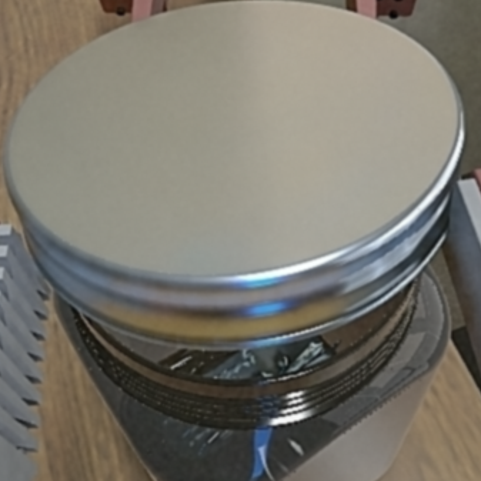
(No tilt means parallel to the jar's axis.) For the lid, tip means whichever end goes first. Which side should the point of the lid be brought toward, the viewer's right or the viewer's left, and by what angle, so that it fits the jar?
The viewer's left, 3°
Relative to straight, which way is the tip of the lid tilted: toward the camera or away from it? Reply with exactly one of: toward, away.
toward
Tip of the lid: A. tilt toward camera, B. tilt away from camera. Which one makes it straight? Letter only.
B
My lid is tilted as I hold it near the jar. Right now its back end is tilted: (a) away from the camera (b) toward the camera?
a
